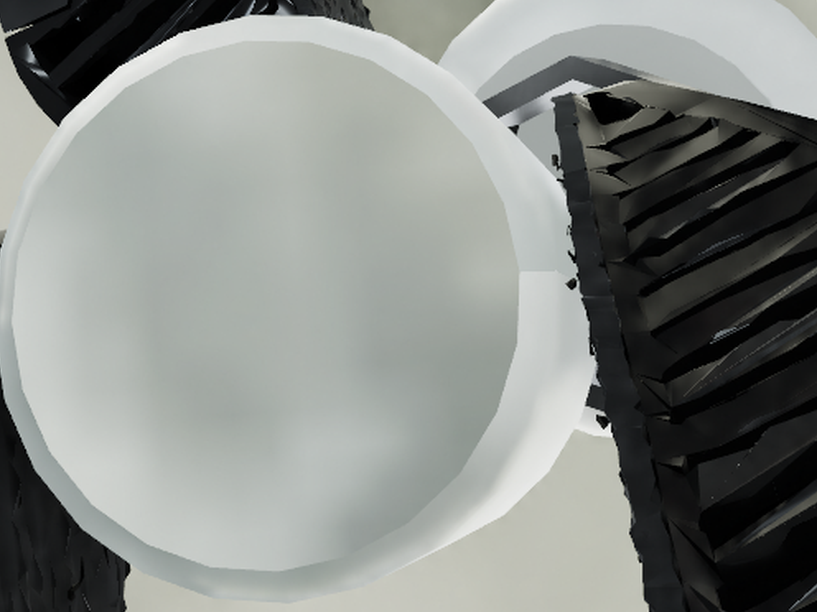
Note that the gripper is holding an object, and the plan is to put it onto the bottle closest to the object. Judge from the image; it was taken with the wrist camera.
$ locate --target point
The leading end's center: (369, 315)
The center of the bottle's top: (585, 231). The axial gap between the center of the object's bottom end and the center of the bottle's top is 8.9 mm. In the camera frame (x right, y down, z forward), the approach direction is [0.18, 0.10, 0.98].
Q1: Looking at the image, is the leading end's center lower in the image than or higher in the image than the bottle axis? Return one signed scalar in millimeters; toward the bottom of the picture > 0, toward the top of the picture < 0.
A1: 4.4

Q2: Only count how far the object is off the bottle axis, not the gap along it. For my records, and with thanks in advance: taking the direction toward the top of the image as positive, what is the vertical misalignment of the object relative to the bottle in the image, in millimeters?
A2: -4.4 mm

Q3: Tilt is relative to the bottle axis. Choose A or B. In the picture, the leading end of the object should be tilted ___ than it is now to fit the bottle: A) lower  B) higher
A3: B

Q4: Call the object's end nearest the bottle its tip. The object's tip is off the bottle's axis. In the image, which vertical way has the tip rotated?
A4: Down

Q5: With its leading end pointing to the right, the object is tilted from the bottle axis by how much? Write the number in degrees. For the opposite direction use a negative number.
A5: -0.6

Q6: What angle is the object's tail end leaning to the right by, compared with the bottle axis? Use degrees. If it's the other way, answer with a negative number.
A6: 0.6
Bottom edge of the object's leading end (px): (362, 558)
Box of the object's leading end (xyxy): [146, 86, 600, 558]
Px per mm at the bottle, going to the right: 16.1
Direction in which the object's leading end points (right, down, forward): [0.16, 0.24, 0.96]
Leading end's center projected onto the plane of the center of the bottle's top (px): (398, 299)
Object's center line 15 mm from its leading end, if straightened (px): (310, 348)
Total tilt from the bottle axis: 8.1°
